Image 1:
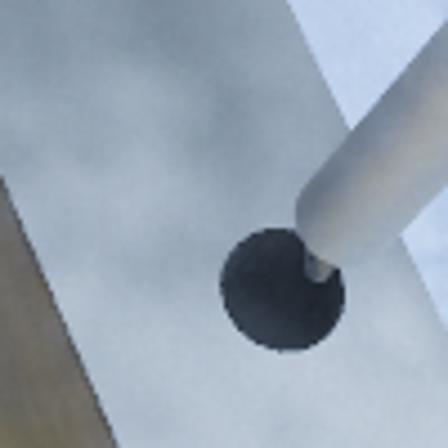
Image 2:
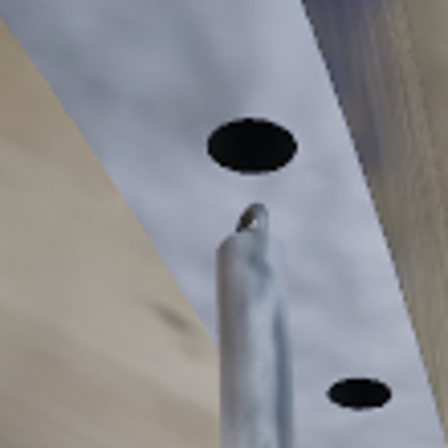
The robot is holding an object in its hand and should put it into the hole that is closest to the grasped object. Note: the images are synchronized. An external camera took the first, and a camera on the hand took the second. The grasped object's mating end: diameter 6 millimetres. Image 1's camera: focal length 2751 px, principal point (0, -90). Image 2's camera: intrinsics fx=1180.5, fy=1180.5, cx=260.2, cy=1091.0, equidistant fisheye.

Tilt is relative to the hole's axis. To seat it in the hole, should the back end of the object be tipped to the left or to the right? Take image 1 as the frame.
left
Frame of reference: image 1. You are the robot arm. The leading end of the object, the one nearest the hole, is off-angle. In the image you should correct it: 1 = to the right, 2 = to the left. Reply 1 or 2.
1
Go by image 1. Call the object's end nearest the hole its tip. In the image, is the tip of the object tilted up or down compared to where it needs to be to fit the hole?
down
